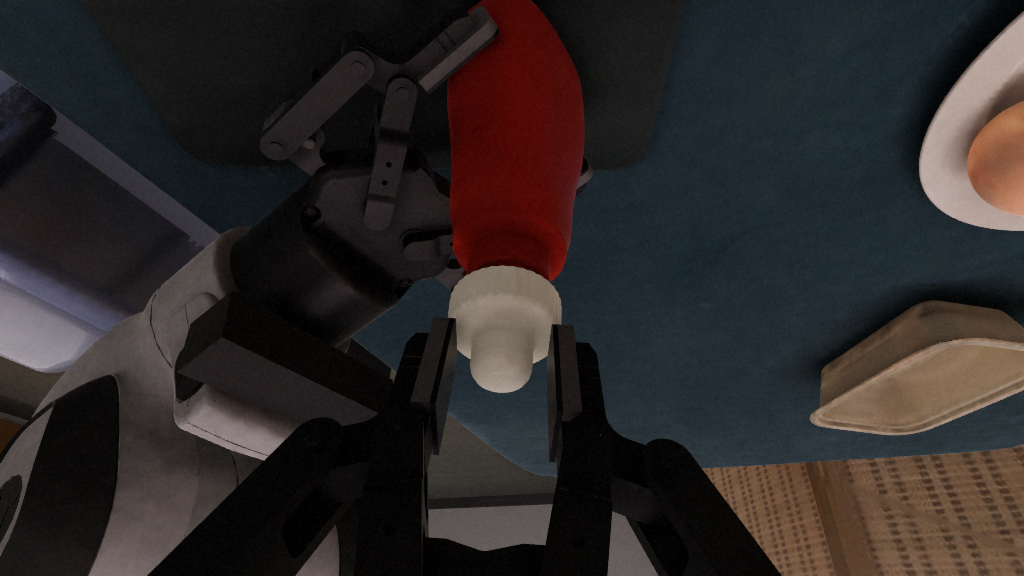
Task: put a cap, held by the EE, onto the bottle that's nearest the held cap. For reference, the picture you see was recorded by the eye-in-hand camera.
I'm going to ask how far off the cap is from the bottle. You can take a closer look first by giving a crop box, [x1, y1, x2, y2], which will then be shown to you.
[350, 190, 590, 430]
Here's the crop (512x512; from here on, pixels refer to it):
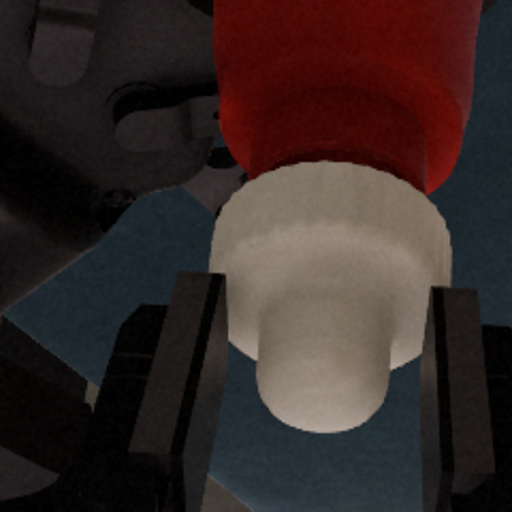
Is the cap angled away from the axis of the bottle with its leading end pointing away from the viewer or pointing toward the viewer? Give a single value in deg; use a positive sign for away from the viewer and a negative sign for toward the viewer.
9
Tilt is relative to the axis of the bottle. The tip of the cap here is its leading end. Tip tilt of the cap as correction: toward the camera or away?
As correction, the tip should be tilted 9° toward the camera.
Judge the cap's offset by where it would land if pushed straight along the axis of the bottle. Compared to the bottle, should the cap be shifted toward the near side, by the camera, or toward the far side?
Toward the near side, 2 mm.
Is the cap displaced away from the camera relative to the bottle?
Yes
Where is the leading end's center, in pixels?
(332, 246)
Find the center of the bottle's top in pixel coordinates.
(335, 199)
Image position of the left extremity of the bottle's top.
(244, 193)
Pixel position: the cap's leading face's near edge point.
(338, 159)
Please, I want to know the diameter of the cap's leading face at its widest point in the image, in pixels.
237
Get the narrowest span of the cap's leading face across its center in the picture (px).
161
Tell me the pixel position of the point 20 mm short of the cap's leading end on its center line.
(324, 344)
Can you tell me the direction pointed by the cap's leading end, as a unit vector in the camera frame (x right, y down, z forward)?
[0.04, -0.71, 0.70]
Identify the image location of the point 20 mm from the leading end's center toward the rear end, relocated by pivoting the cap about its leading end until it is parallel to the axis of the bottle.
(324, 356)
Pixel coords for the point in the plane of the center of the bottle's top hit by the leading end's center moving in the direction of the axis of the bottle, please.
(335, 207)
